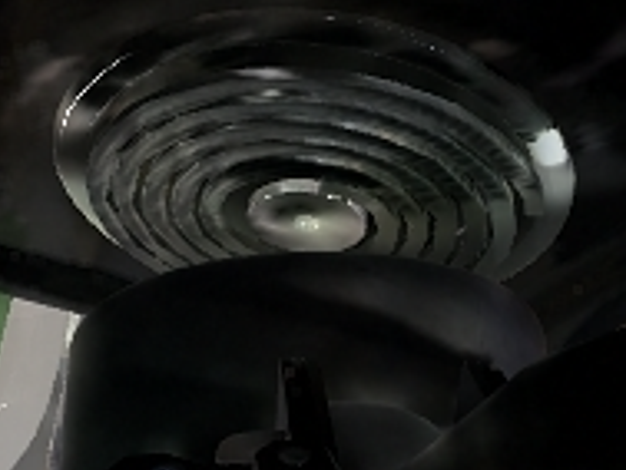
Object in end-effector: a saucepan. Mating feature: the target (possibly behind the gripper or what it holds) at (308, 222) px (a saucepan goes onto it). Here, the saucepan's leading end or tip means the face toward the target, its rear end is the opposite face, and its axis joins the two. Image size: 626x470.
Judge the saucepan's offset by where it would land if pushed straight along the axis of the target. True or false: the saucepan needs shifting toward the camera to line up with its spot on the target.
True
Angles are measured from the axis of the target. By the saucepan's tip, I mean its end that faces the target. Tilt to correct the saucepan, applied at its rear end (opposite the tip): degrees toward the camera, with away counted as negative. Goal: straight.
4°
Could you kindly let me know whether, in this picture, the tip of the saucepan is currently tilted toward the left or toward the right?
The tip is tilted toward the left.
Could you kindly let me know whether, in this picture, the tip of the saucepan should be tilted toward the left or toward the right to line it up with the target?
The tip should be tilted toward the right.
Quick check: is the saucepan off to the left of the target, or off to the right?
It's off to the right.
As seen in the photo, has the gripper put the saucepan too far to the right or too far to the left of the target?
It has put it too far to the right.
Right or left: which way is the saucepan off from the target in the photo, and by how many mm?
Right, 5 mm
